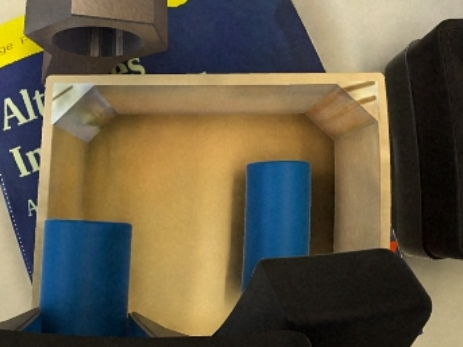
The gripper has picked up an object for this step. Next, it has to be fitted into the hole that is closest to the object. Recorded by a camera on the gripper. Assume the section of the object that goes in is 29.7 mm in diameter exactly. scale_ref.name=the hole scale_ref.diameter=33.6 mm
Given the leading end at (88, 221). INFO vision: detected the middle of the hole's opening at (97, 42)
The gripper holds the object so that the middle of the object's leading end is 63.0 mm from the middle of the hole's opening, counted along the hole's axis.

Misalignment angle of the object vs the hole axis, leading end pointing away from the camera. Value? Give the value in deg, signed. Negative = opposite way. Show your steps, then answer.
If it were straight, the object would be seen about 93° from end-on
It's seen about 89° from end-on
Its rear end leans 93 - 89 = 4° towards the camera, so its leading end points away from the camera
Answer: +4
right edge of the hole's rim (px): (144, 44)
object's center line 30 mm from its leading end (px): (83, 308)
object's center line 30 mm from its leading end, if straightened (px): (84, 307)
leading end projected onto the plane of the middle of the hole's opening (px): (96, 40)
